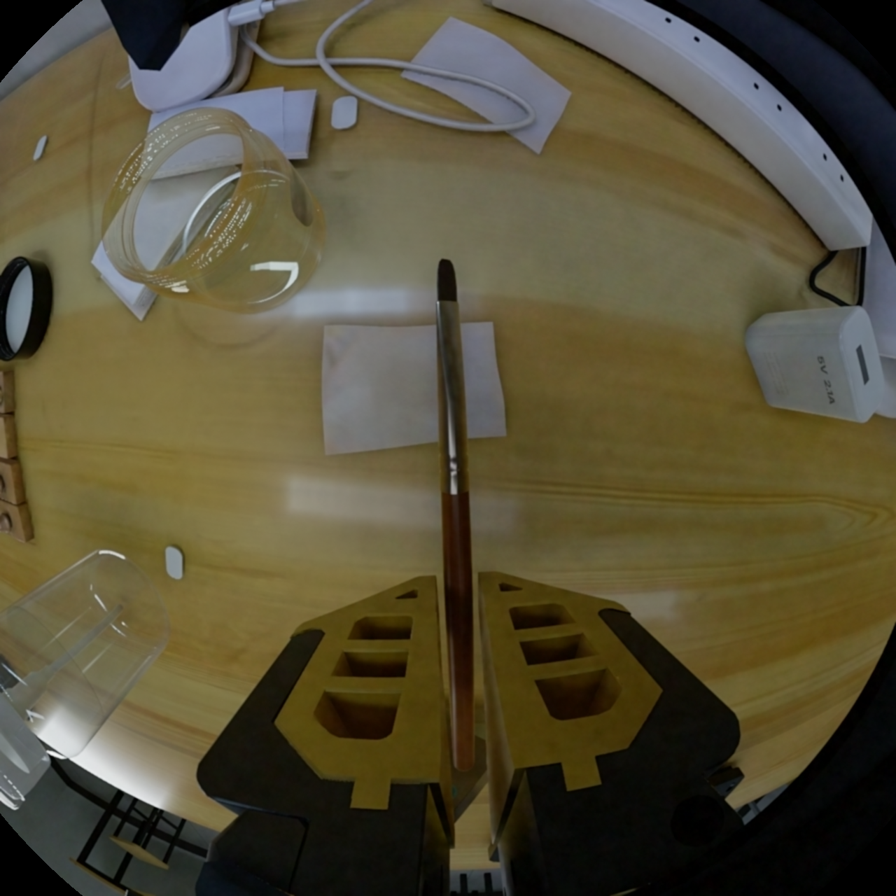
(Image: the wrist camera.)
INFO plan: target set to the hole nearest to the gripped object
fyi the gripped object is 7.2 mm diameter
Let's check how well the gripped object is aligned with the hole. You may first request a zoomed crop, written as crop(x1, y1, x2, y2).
crop(400, 720, 510, 830)
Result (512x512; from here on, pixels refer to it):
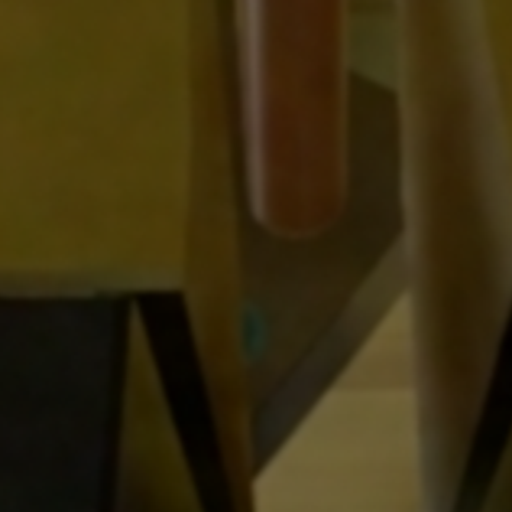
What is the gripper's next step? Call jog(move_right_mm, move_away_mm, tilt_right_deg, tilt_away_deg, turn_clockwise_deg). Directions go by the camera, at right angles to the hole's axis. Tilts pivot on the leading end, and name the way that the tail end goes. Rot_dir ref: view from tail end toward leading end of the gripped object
jog(-4.4, -2.5, 8, 5, 0)
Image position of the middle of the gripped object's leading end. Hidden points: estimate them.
[297, 210]
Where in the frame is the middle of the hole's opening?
[207, 331]
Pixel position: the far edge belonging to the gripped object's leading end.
[305, 175]
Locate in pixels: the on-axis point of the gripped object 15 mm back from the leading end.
[294, 113]
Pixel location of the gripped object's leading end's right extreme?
[341, 215]
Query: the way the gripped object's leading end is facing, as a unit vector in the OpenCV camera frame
[0.04, 0.97, 0.25]
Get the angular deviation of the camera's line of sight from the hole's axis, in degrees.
30
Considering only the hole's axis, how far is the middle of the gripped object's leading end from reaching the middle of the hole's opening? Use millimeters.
18.8 mm
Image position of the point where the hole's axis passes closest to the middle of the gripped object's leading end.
[234, 222]
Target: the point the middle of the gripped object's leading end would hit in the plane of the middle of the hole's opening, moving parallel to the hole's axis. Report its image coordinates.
[265, 320]
